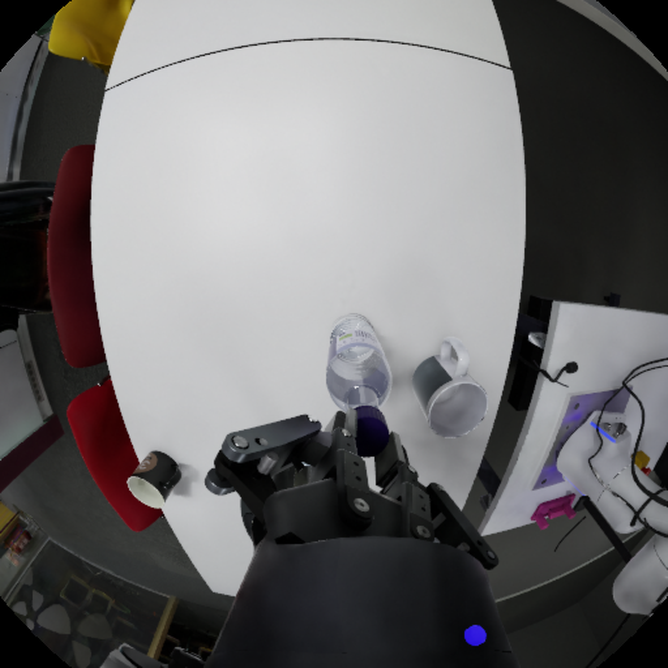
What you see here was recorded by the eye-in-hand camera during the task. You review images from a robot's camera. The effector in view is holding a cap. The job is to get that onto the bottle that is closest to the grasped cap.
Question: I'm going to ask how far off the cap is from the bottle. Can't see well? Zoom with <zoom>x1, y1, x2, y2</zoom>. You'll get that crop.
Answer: <zoom>280, 370, 420, 510</zoom>
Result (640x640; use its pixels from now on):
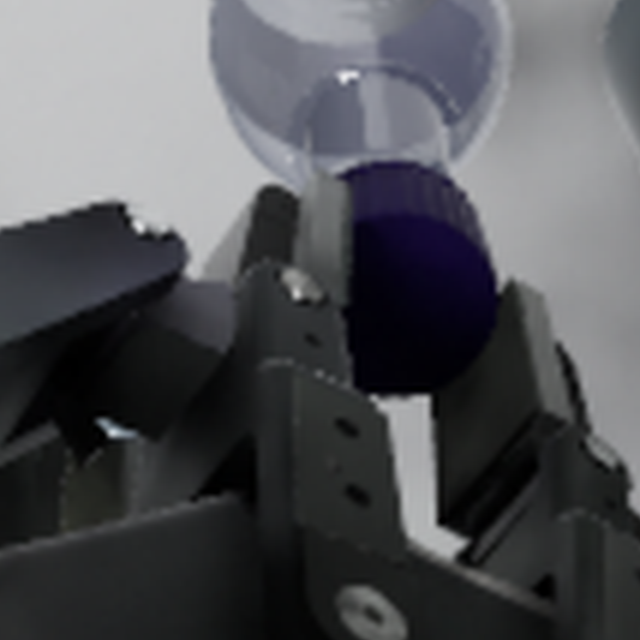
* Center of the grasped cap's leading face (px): [388, 246]
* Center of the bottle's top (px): [374, 141]
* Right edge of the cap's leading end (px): [482, 231]
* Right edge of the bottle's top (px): [461, 127]
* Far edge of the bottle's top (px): [385, 213]
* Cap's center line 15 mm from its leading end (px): [392, 283]
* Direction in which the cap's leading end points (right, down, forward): [0.05, -0.07, 1.00]
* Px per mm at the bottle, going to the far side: 4.8
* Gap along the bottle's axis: 34 mm
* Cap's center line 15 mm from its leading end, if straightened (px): [395, 302]
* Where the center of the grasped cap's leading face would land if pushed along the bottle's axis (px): [372, 139]
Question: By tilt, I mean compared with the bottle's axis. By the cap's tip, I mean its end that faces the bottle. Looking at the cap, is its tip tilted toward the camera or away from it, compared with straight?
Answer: away
